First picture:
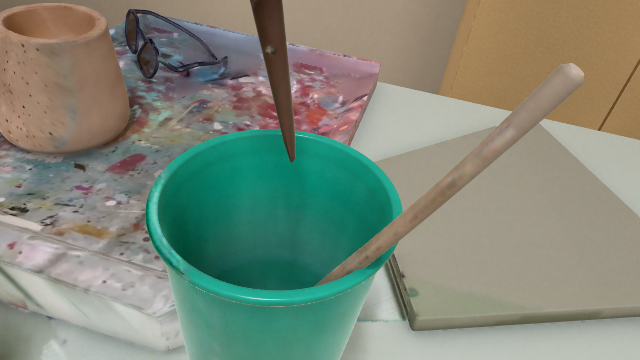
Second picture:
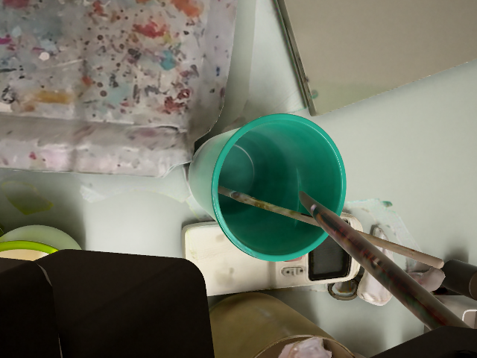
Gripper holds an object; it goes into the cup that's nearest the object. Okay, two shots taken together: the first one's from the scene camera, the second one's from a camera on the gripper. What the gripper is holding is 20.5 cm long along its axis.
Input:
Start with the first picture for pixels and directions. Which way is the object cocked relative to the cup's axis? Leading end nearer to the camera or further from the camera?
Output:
Further

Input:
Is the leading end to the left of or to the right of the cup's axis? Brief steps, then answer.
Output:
Leading end at (292, 157), cup at (279, 194)
Gap along the axis ≈ 17.8 mm
Pushed straight in, it lands at (288, 200)
Its miss has a component of 10.4 px to the right
Scale that way ≈ 2.94 px/mm
Offset = 10.4 / 2.94 = 3.5 mm
Final answer: Right

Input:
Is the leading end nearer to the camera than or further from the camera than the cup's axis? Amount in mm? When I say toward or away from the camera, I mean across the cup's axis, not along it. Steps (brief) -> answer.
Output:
The first picture: leading end at (292, 157), cup at (279, 194)
The second picture: leading end at (299, 195), cup at (281, 188)
Let g be the gap along the axis, d the offset away from the first picture's camera, and s the offset to the right in the first picture
s ≈ 3.5 mm
In the first picture it looks 11.7 mm out along the axis: 0.77 g + 0.64 d - 0.01 s = 11.7
In the second picture it looks 1.2 mm across the axis (down is positive): -0.9 d - 0.44 s = 1.2
Solving: g = 17.8 mm, d = -3.0 mm
Final answer: 3.0 mm nearer

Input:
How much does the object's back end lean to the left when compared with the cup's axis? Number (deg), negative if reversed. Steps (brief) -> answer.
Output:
Leading end at (292, 157)
30 mm back along its center line: (277, 68)
If it were straight, that would be at (300, 66)
The difference has a component of 23.0 px to the left
At about 3.72 px/mm, that's 23.0 / 3.72 = 6.2 mm
Its back end leans asin(6.2 / 30) = 12° that way, so its leading end points to the right
Final answer: 12
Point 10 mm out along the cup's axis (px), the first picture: (280, 170)
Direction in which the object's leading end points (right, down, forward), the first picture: [0.09, 0.76, 0.64]
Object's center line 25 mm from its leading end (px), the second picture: (310, 204)
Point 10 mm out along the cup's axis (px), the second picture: (287, 189)
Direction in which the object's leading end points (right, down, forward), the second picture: [-0.09, -0.16, 0.98]
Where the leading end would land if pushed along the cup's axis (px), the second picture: (287, 192)

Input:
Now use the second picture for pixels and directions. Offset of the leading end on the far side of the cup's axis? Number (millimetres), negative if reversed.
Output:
4.6

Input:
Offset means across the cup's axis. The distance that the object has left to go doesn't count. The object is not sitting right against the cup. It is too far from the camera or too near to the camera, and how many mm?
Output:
Too far from the camera, by 4.6 mm.
